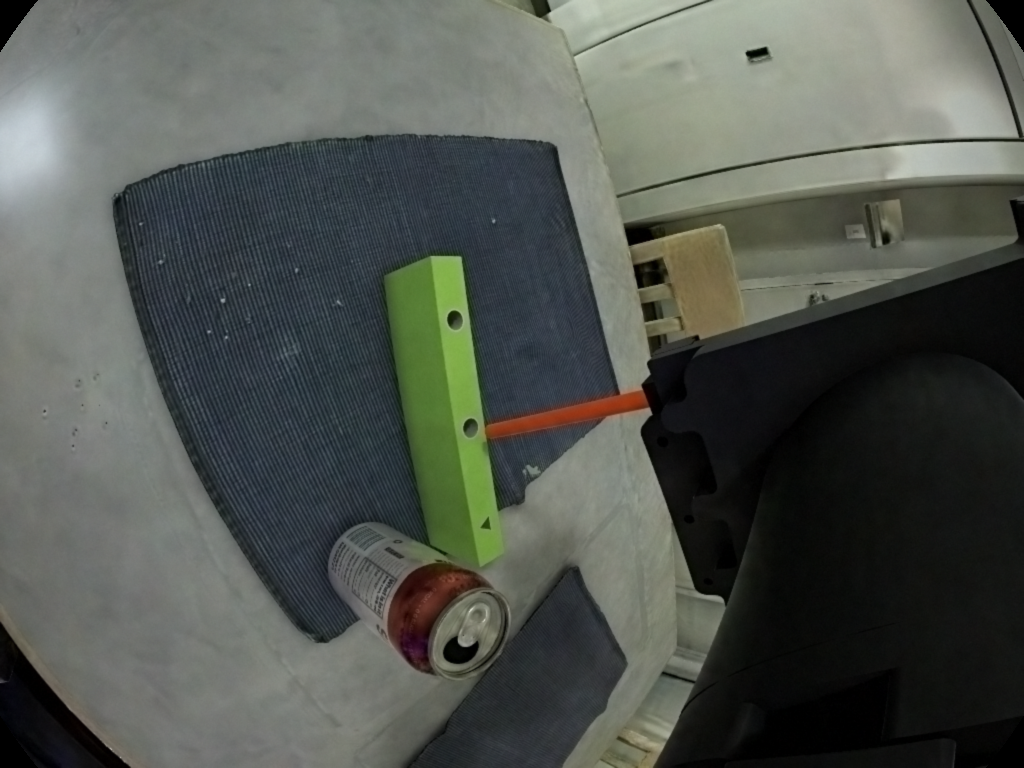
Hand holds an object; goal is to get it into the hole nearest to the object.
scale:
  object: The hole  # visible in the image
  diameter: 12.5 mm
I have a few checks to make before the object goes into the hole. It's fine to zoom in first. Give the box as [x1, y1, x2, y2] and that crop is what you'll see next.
[430, 400, 530, 500]
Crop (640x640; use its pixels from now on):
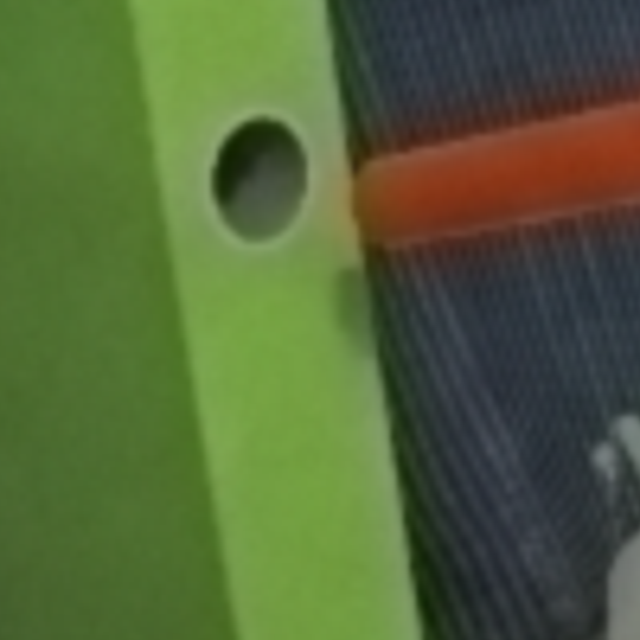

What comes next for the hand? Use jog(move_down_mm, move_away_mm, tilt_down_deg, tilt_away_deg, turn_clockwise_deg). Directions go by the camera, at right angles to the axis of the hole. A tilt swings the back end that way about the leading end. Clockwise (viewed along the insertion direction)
jog(-0.9, 1.6, 12, 4, 0)

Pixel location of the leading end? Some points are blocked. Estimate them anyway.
(382, 203)

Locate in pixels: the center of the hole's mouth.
(260, 179)

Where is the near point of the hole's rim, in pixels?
(213, 174)

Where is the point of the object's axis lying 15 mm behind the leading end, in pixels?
(488, 182)

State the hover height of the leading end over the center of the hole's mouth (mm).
20

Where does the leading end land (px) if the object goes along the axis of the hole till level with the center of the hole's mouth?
(247, 187)

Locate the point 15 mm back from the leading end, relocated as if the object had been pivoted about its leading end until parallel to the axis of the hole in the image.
(495, 216)
